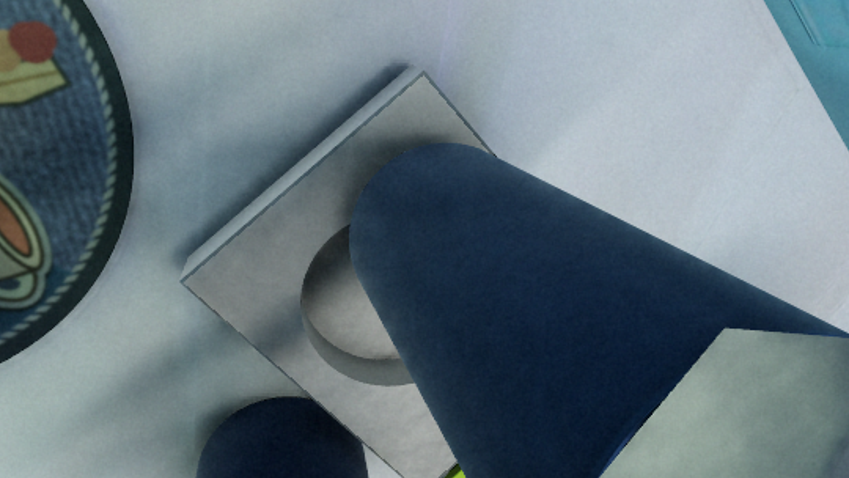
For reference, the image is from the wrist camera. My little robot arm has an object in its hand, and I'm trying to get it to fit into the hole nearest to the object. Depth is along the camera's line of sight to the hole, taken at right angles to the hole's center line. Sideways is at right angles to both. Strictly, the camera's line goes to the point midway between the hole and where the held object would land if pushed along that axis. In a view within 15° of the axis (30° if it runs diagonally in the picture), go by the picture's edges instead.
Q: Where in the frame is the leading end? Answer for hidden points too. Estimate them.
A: (443, 234)
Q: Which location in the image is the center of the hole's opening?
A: (396, 301)
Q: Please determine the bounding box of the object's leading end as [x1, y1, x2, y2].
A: [349, 142, 530, 322]
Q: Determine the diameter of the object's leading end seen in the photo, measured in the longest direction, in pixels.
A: 185 px
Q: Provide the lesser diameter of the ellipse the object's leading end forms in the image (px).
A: 175 px
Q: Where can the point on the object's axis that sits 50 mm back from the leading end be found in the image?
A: (485, 275)
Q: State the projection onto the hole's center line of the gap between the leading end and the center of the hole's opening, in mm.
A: 16.7 mm
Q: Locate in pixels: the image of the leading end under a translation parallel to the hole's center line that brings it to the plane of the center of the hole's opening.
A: (435, 223)
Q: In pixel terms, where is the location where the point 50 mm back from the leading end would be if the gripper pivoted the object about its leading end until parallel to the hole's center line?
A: (473, 277)
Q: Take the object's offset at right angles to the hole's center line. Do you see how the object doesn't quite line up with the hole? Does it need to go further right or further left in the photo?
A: It needs to go further left.
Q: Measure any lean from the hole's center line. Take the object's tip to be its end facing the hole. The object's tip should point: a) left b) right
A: b
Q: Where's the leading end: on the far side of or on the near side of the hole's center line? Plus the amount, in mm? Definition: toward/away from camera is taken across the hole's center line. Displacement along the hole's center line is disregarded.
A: near side, 19.6 mm
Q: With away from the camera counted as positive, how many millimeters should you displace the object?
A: 19.6 mm
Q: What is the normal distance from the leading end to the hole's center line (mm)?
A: 31.6 mm
